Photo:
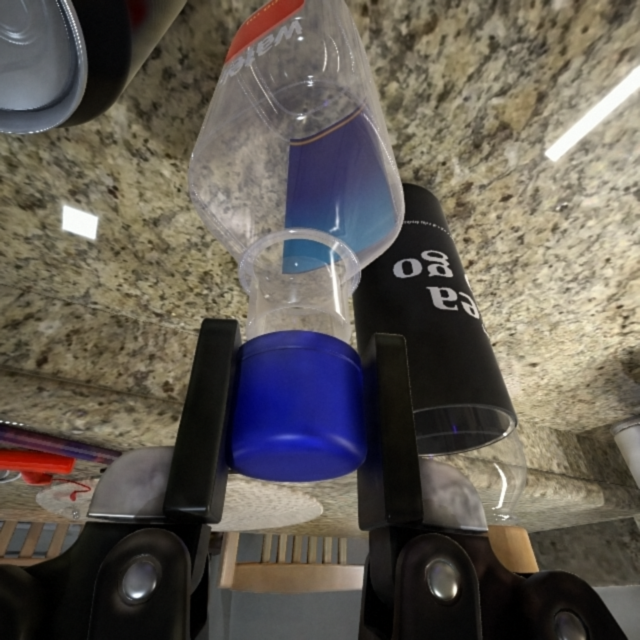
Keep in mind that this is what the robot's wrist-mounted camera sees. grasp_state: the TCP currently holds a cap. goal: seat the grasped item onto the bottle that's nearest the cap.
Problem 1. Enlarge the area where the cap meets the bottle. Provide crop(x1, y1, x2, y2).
crop(190, 250, 450, 510)
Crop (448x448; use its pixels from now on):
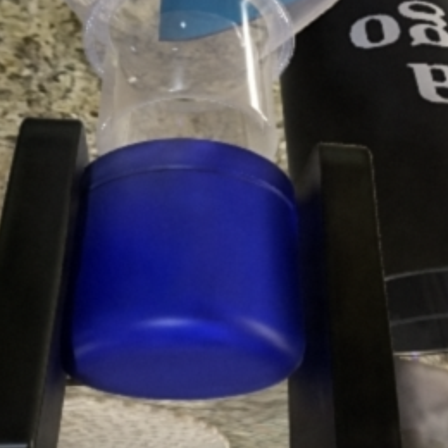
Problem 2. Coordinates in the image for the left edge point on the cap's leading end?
[73, 198]
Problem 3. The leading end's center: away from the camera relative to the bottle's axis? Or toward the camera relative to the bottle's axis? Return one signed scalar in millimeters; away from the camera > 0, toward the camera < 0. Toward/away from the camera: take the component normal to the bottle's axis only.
4
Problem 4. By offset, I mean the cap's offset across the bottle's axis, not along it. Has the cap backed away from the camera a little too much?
Yes
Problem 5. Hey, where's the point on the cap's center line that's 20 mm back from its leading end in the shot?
[180, 345]
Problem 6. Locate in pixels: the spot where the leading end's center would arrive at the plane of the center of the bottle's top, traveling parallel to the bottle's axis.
[185, 164]
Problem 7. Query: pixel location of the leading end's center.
[184, 200]
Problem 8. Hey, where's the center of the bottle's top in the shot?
[187, 147]
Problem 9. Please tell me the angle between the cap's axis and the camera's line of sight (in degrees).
60°
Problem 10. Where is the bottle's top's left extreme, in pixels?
[94, 145]
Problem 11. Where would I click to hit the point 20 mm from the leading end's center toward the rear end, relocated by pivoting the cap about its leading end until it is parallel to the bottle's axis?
[181, 345]
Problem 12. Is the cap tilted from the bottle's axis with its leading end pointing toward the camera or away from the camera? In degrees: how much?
0°
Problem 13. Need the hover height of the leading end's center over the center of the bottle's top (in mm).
6 mm
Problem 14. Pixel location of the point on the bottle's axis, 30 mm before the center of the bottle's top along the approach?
[183, 370]
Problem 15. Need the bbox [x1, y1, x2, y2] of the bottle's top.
[95, 89, 278, 193]
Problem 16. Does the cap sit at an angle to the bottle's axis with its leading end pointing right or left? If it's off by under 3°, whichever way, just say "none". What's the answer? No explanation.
none
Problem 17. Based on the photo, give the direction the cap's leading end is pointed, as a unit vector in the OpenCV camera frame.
[-0.01, -0.80, 0.60]
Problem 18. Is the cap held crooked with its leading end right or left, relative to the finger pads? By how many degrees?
Left, 1°
